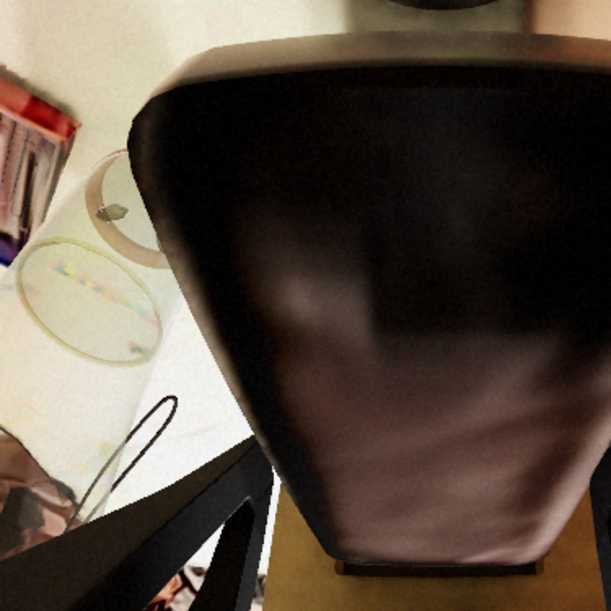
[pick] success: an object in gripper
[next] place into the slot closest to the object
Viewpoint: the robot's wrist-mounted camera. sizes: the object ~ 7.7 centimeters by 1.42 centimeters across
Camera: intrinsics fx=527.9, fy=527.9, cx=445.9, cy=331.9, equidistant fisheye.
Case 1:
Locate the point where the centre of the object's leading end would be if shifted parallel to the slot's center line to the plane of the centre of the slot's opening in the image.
[437, 560]
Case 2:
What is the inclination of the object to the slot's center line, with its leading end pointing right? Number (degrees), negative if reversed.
0
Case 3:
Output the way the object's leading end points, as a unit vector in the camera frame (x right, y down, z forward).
[-0.01, 0.66, 0.75]
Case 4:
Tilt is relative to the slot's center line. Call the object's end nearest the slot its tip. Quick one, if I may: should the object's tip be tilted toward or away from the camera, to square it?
Toward
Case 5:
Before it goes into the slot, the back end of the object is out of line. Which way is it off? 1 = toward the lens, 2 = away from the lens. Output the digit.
1
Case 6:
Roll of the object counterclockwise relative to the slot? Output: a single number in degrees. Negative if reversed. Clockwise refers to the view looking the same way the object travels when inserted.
0
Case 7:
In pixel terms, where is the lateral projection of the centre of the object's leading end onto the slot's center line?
[439, 544]
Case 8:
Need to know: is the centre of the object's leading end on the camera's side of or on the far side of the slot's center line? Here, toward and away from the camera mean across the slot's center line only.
Camera's side
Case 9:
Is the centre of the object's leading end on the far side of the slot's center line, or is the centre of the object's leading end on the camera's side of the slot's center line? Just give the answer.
Camera's side
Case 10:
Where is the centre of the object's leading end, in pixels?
[437, 549]
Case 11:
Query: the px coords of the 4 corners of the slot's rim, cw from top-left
[337, 532], [540, 531], [545, 574], [333, 575]
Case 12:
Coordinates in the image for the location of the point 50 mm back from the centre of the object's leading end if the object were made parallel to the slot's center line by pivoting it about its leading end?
[436, 490]
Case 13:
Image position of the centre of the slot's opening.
[439, 555]
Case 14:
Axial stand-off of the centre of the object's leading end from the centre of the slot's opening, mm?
13.6 mm
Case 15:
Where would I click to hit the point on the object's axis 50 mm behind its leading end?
[436, 495]
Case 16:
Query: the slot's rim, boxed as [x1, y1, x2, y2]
[333, 531, 545, 575]
